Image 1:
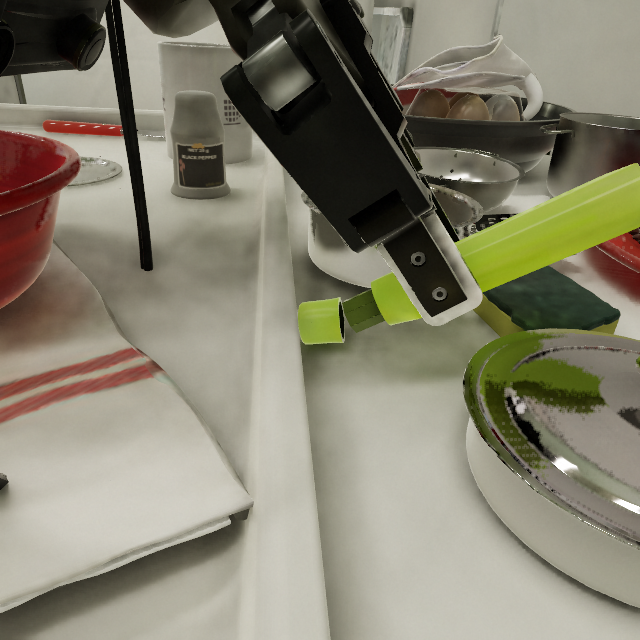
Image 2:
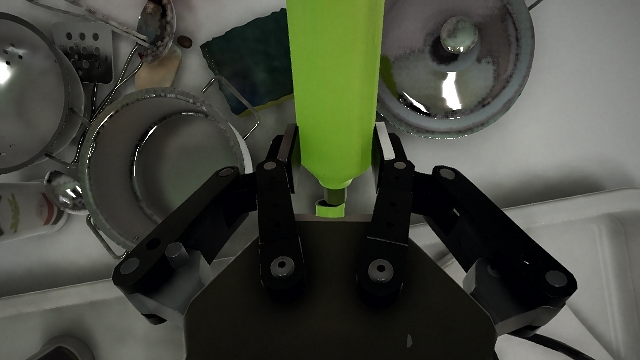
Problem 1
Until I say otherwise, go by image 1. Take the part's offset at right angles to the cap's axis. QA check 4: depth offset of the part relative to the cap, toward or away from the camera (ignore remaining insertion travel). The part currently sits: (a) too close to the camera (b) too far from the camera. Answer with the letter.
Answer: a

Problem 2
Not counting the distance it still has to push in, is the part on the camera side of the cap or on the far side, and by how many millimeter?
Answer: On the camera side, 4.7 mm.

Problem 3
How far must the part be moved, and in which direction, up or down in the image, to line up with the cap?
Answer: 1.1 mm down

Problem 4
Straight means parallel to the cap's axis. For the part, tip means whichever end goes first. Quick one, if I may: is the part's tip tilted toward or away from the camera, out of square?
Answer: Away

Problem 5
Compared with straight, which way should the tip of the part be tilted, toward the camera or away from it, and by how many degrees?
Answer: Toward the camera, 10°

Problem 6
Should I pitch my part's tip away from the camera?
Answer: No.

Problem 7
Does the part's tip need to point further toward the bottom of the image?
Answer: No
